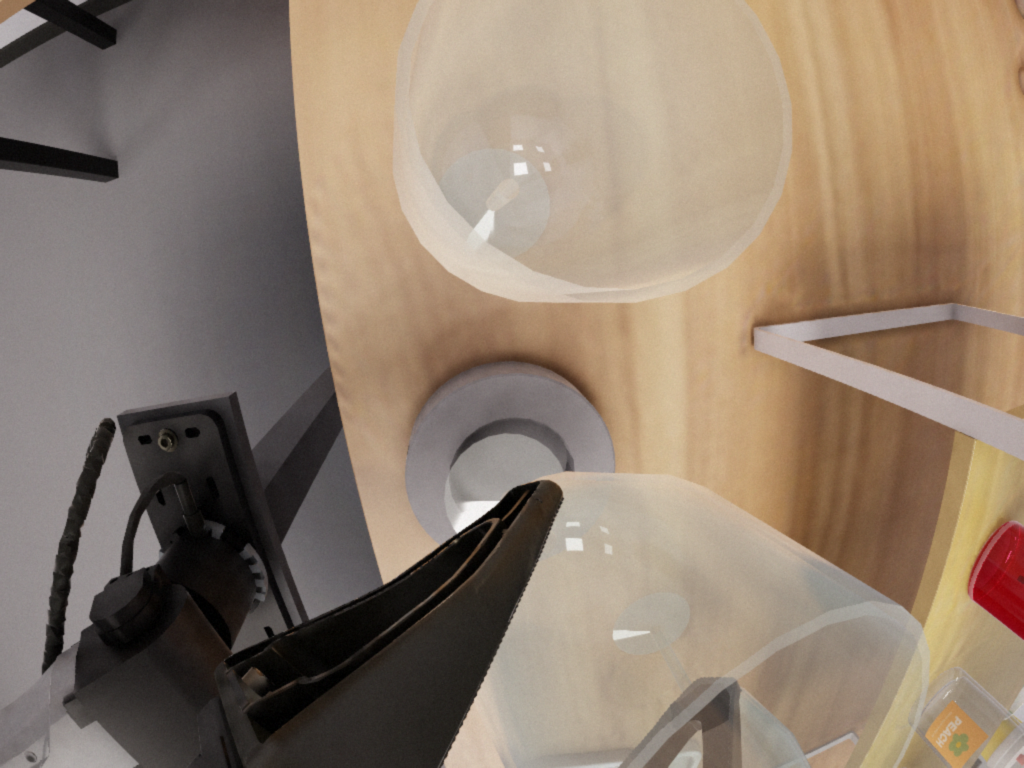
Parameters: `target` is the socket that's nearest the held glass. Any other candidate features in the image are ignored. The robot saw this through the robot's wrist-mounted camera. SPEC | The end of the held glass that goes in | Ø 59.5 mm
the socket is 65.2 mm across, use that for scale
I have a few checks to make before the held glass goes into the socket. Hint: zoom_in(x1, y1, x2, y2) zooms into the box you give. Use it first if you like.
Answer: zoom_in(290, 148, 910, 768)
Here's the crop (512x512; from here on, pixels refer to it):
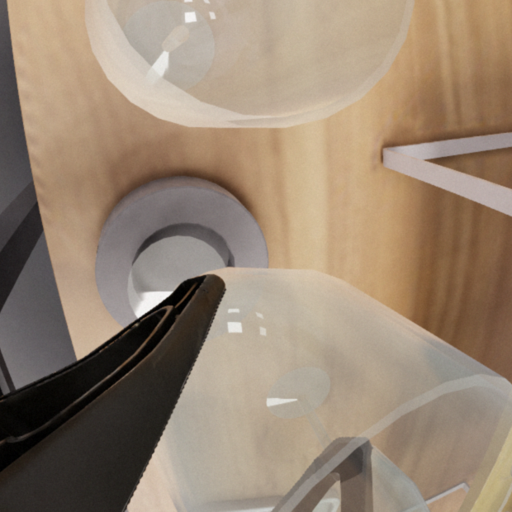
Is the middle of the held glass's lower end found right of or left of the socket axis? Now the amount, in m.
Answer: Left, 0.0051 m
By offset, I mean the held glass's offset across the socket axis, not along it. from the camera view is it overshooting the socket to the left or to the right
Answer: to the left
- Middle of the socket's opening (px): [183, 272]
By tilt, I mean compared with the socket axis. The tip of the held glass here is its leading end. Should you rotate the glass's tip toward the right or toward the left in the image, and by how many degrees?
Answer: Toward the right, 8°
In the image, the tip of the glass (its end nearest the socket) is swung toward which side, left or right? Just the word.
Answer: left
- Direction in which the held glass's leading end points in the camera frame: [-0.20, -0.03, 0.98]
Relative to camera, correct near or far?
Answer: Far
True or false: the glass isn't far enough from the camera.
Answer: True
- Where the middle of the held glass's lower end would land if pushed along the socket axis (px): [175, 271]
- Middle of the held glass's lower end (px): [179, 287]
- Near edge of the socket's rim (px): [170, 224]
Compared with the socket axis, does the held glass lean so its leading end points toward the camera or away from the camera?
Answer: Away
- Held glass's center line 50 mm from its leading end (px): [200, 311]
